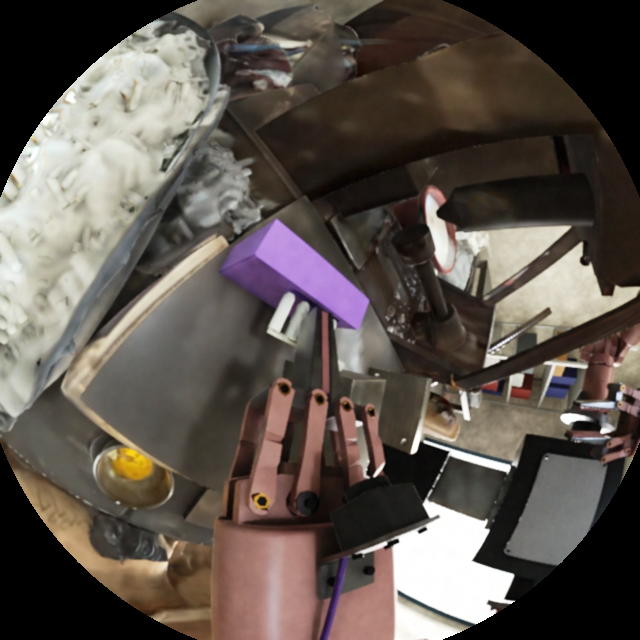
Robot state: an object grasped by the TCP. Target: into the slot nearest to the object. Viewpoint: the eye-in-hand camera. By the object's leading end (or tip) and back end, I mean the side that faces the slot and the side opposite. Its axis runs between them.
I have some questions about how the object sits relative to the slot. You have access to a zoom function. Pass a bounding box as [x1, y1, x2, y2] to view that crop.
[270, 280, 370, 380]
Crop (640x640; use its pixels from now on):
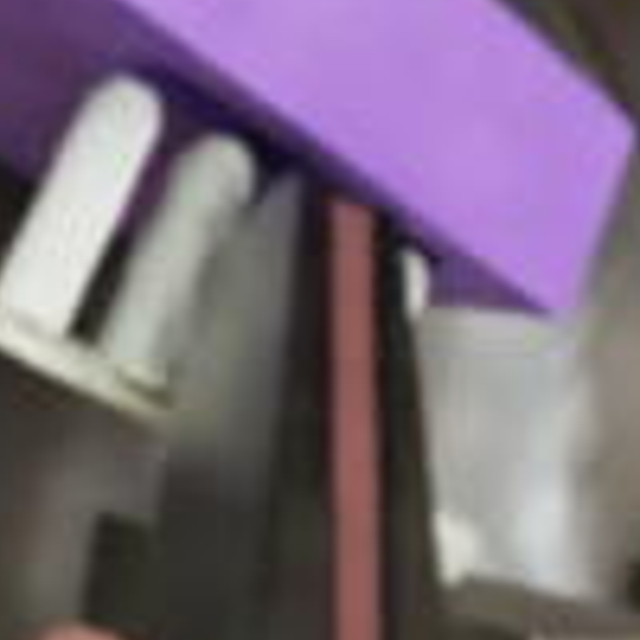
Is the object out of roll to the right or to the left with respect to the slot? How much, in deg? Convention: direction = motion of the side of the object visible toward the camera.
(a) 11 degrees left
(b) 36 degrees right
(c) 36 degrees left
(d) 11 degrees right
a
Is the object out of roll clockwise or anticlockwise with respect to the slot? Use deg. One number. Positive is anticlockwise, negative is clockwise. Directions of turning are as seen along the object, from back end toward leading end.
11
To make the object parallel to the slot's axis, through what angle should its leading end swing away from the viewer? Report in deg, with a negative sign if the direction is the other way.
0
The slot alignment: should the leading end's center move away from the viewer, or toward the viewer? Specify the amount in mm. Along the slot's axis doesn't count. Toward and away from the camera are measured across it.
Unclear from this view: probably between 6.0 mm toward and 5.0 mm away. I'd look again from closer, or from another side.
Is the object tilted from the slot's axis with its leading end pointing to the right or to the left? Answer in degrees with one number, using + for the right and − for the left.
1
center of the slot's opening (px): (294, 171)
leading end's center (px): (272, 176)
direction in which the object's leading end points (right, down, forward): [0.38, -0.89, 0.26]
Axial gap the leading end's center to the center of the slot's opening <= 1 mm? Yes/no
yes
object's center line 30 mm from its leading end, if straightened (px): (168, 415)
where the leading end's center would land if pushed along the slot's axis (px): (274, 171)
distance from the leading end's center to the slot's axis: 3.7 mm
